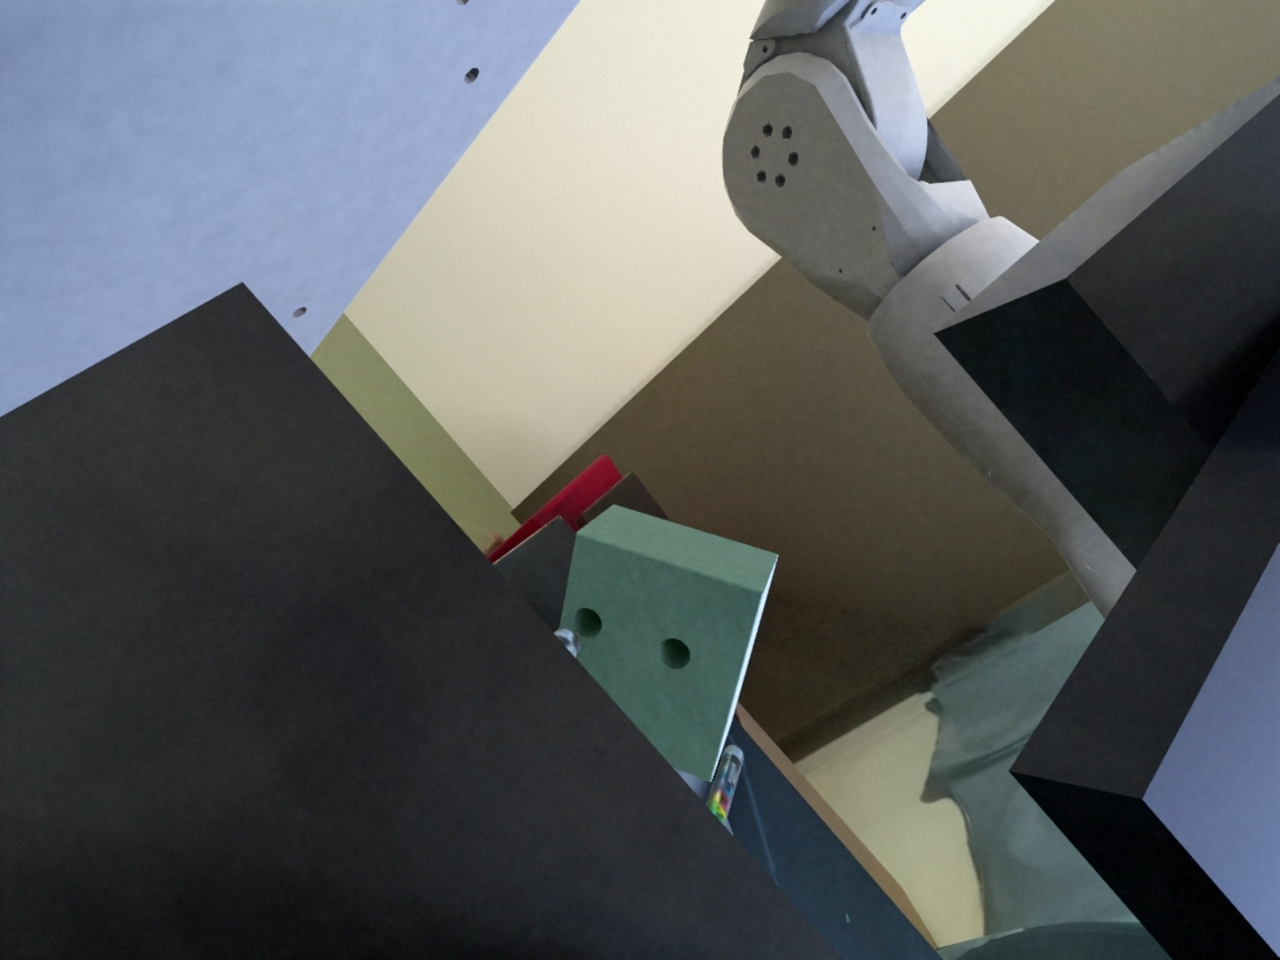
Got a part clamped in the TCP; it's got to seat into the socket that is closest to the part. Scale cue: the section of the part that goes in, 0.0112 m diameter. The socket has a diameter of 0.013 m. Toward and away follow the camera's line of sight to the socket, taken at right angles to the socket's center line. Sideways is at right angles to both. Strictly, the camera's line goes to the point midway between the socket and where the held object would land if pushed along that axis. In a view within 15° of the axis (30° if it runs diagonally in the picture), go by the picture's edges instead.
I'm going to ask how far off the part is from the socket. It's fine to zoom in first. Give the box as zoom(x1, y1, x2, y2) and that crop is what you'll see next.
zoom(510, 550, 650, 690)
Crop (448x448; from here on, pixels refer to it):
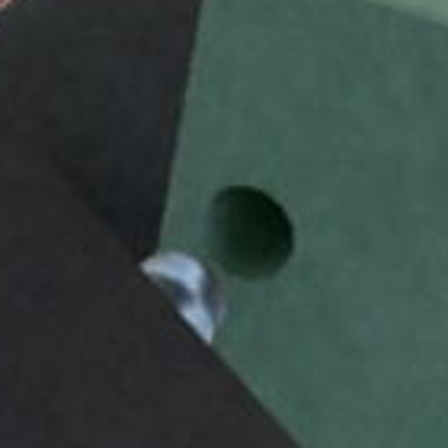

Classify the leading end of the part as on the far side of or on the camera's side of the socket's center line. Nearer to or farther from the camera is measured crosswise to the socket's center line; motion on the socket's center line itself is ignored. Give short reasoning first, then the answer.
Leading end at (177, 298), socket at (246, 233)
Gap along the axis ≈ 29.4 mm
Pushed straight in, it lands at (275, 191)
Its miss has a component of 50.0 px towards the camera
Scale that way ≈ 6.89 px/mm
Offset = 50.0 / 6.89 = 7.3 mm
=> camera's side

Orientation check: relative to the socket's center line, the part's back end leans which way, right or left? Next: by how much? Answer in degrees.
right, 5 degrees

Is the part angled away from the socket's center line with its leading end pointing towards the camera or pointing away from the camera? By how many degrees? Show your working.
If it were straight, the part would be seen about 36° from end-on
It's seen about 22° from end-on
Its back end leans 36 - 22 = 14° towards the camera, so its leading end points away from the camera
=> away, 14 degrees

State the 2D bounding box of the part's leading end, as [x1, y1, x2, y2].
[128, 249, 226, 345]

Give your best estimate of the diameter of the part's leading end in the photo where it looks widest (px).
101 px

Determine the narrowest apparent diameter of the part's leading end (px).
94 px

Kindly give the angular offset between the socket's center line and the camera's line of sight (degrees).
34 degrees

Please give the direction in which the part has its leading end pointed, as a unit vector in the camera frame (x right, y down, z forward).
[0.08, -0.10, 0.99]
